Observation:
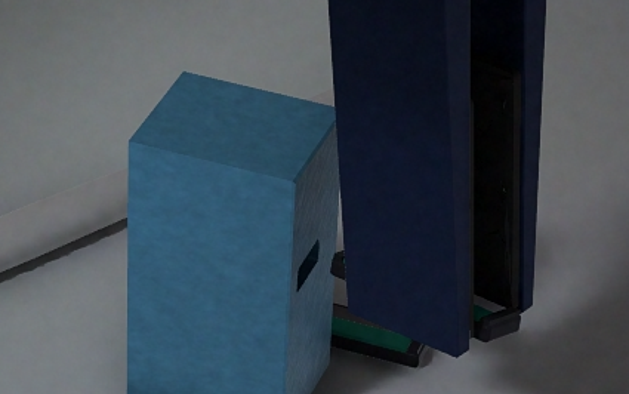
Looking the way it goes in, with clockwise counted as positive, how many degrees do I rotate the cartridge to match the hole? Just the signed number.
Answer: -16

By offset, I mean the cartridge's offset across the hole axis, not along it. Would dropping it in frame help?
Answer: Yes

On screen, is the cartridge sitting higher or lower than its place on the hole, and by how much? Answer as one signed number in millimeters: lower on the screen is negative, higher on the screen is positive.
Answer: +3 mm

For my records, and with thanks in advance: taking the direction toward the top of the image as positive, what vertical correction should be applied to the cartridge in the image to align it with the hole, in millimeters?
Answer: -3 mm

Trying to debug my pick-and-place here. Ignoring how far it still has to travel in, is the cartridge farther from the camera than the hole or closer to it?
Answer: Farther

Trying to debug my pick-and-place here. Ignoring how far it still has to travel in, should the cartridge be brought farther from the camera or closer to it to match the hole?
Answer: Closer

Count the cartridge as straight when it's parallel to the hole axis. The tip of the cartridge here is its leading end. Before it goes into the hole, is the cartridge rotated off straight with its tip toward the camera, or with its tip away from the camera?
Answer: It's rotated with its tip away from the camera.

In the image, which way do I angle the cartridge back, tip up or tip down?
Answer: Tip down

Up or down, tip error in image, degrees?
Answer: Up 8°

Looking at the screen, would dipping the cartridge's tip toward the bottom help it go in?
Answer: Yes
